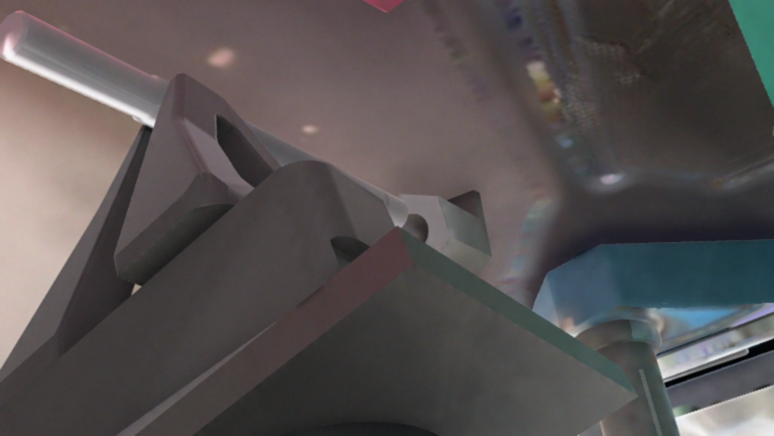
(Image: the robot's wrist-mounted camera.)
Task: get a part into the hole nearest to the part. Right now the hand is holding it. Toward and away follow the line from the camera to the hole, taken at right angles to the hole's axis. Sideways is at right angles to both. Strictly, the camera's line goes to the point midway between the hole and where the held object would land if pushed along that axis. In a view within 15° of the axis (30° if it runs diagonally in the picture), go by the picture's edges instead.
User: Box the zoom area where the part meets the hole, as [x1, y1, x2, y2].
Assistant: [370, 160, 510, 300]
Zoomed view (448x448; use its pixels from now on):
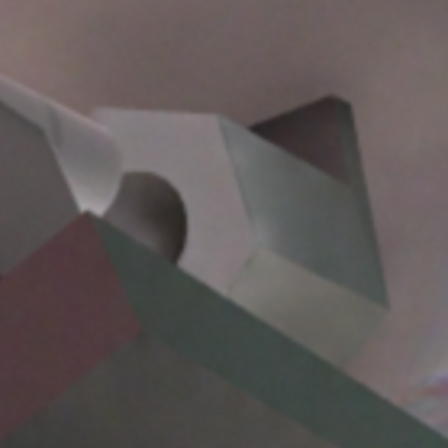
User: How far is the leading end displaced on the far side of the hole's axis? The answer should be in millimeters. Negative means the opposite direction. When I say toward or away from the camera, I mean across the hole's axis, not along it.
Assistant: -7.6
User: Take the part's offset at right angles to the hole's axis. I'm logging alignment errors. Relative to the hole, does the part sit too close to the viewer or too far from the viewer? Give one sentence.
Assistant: It sits too close to the viewer.
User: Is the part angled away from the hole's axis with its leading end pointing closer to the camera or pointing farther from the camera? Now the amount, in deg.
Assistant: 0.5° farther
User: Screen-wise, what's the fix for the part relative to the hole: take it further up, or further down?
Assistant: Take it further down on the screen.
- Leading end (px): (79, 176)
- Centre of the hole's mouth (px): (130, 234)
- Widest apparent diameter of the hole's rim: 132 px
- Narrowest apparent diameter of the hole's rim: 108 px
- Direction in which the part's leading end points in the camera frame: [0.53, 0.24, 0.81]
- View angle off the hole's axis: 34.3°
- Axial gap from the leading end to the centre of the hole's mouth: 23.7 mm
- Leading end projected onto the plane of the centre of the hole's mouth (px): (196, 232)
